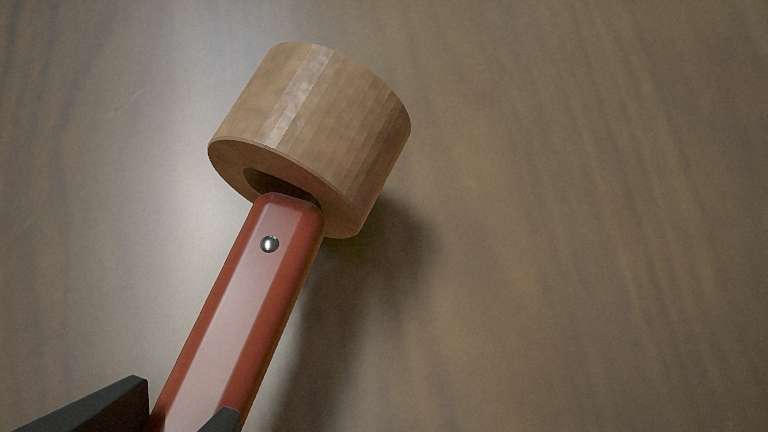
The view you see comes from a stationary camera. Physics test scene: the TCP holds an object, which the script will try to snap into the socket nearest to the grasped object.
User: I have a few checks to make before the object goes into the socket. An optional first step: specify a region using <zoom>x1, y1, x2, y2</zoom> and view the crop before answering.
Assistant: <zoom>40, 72, 400, 432</zoom>
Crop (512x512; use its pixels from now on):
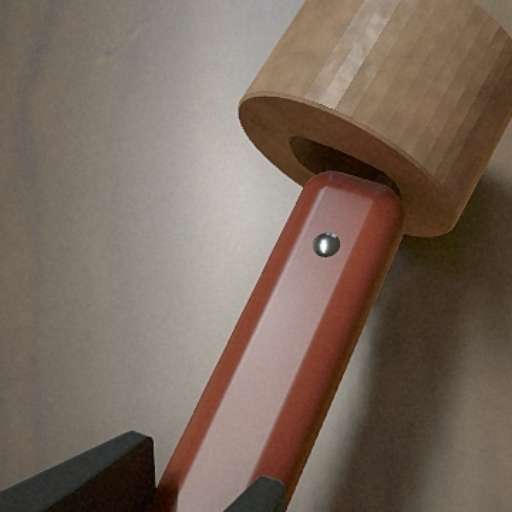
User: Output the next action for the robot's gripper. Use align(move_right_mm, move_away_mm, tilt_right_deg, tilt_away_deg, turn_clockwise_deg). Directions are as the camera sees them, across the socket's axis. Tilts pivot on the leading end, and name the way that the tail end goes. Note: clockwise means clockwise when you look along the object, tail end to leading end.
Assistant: align(-4.0, 1.8, -5, 6, 0)
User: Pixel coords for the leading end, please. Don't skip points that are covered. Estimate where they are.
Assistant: (364, 186)
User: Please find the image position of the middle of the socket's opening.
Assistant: (345, 171)
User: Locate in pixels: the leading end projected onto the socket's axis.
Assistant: (341, 177)
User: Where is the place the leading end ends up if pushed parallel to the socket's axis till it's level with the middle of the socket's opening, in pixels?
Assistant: (368, 180)
